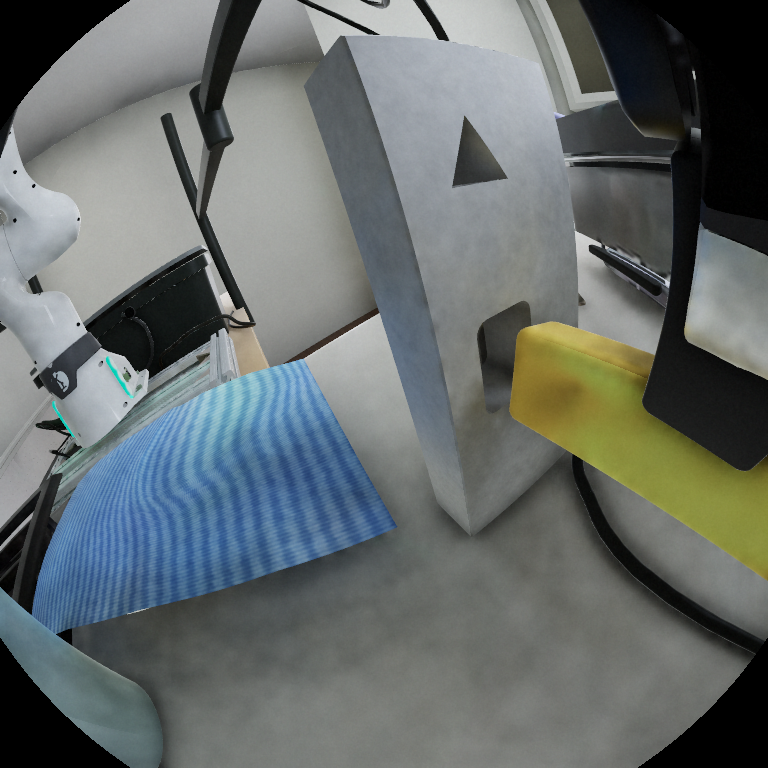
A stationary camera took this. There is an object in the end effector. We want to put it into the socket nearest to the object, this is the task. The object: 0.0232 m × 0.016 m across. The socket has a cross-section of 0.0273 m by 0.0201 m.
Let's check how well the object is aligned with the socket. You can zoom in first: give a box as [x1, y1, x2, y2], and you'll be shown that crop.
[338, 130, 768, 560]
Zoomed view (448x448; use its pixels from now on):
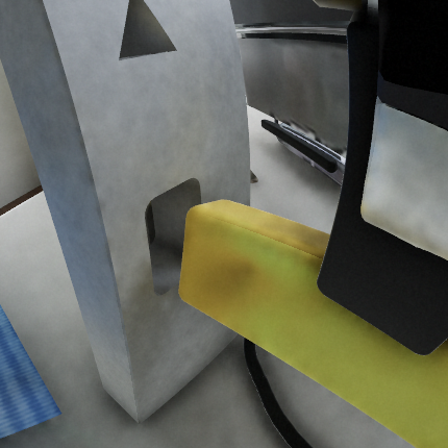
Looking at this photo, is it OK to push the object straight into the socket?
No. Turn the object 14 degrees anticlockwise, as seen from its back end. Then guide it straight in.
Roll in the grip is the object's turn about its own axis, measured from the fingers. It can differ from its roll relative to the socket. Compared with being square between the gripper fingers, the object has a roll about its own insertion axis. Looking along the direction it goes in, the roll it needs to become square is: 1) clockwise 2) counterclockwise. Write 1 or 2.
2
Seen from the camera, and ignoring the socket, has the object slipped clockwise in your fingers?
Yes
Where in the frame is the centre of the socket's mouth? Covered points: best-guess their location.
(178, 238)
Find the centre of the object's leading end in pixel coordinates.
(198, 247)
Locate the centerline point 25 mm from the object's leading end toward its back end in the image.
(292, 289)
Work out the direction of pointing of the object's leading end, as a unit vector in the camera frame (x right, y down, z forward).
[-0.48, -0.35, 0.80]
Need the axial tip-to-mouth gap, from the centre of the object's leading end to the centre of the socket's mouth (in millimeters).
6.3 mm
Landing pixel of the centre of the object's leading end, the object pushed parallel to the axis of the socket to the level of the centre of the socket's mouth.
(178, 238)
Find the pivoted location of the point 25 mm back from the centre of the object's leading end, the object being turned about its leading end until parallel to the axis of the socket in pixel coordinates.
(292, 291)
